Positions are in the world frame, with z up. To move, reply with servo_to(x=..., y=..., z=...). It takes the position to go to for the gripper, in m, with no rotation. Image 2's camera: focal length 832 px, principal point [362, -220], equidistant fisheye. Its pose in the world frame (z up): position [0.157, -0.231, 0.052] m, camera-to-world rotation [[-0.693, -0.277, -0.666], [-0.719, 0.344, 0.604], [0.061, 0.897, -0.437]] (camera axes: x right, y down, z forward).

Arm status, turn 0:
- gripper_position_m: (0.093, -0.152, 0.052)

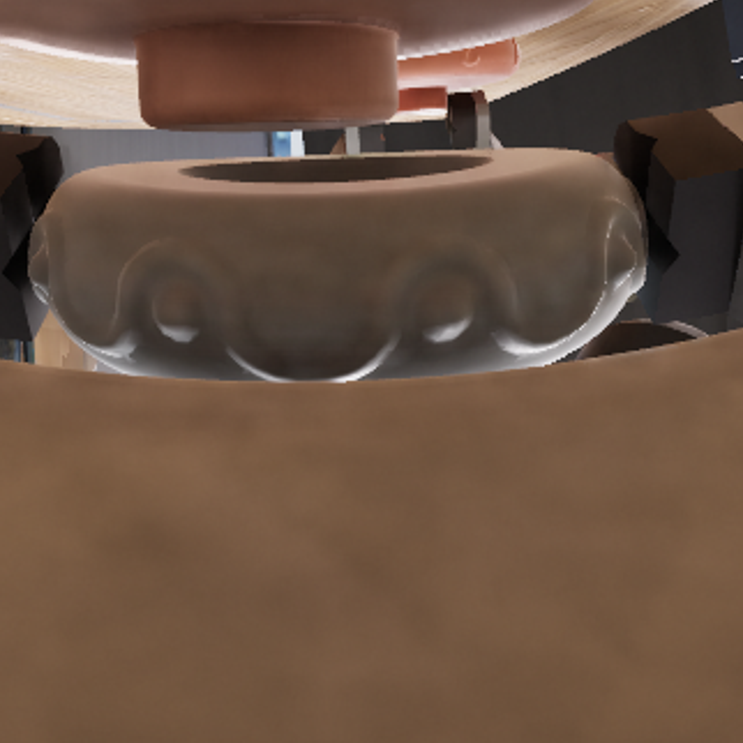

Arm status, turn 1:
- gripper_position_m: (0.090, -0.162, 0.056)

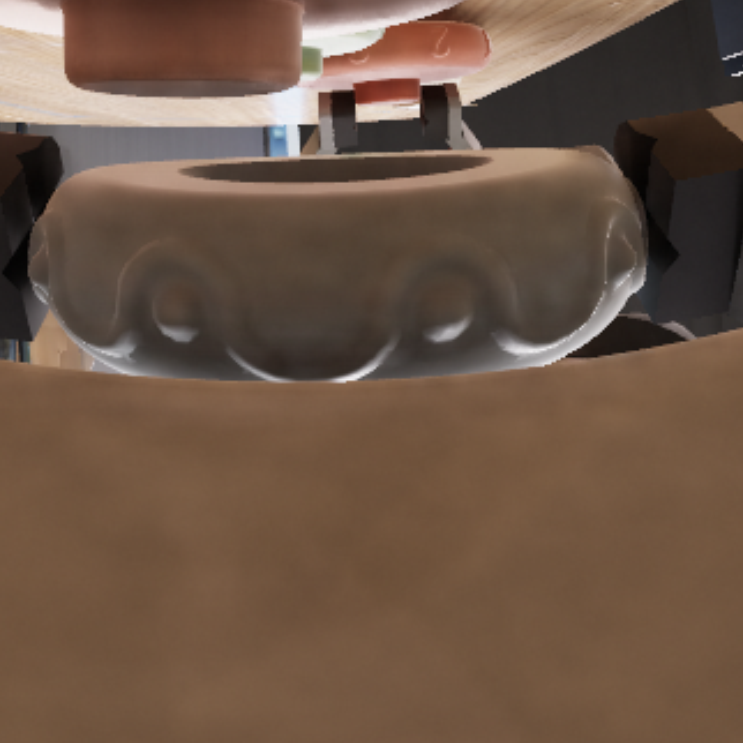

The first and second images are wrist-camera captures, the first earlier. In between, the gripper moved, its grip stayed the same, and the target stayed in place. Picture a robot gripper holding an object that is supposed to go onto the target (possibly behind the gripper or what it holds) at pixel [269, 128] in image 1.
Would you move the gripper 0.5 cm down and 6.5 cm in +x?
servo_to(x=0.155, y=-0.162, z=0.051)
